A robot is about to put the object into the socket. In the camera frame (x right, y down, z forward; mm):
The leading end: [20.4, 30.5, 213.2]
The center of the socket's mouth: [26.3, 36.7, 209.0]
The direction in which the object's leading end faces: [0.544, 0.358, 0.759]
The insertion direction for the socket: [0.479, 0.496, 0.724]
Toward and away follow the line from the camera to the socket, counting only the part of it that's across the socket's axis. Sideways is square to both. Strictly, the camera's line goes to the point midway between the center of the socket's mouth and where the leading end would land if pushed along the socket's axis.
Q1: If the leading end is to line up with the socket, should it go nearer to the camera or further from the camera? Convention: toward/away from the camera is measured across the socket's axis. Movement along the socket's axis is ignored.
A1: nearer

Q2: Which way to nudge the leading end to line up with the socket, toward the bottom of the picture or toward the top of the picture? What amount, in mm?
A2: 0.5 mm down

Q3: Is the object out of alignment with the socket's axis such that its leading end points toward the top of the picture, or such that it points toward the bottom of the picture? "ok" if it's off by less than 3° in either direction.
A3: up
